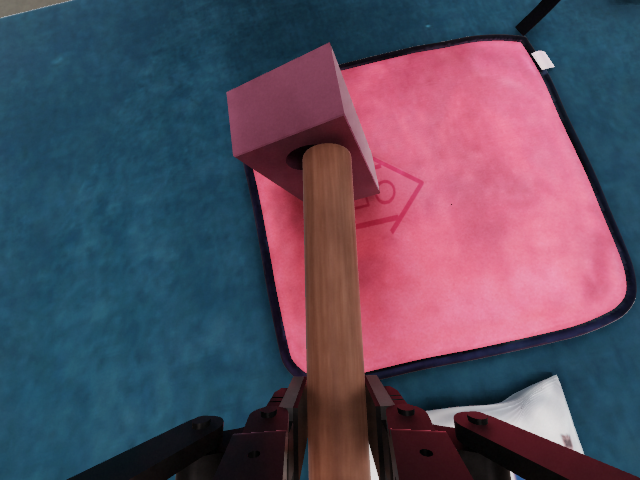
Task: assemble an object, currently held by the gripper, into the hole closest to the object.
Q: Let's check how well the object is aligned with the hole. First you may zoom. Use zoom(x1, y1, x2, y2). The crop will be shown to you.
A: zoom(170, 80, 400, 310)
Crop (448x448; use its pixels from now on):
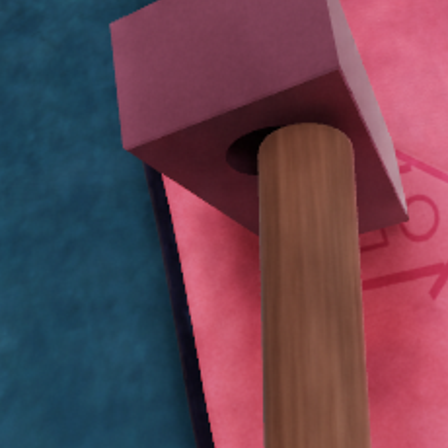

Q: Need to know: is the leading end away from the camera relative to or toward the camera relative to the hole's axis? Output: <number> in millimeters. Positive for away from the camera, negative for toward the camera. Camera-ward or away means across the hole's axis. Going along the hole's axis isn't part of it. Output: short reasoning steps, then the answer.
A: Leading end at (305, 145), hole at (272, 152)
Gap along the axis ≈ 2.3 mm
Pushed straight in, it lands at (303, 137)
Its miss has a component of 9.6 px toward the camera
Scale that way ≈ 1.9 px/mm
Offset = 9.6 / 1.9 = 5.1 mm
Answer: -5.1

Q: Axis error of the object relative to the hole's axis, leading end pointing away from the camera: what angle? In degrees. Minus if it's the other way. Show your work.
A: If it were straight, the object would be seen about 61° from end-on
It's seen about 60° from end-on
Its tail end leans 61 - 60 = 1° toward the camera, so its leading end points away from the camera
Answer: 1

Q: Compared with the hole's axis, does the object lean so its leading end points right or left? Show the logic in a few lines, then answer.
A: Leading end at (305, 145)
50 mm back along its center line: (312, 332)
If it were straight, that would be at (338, 330)
The difference has a component of 26.3 px left
At about 4.11 px/mm, that's 26.3 / 4.11 = 6.4 mm
Its tail end leans asin(6.4 / 50) = 7° that way, so its leading end points right
Answer: right
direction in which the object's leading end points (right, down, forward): [-0.03, -0.98, 0.20]
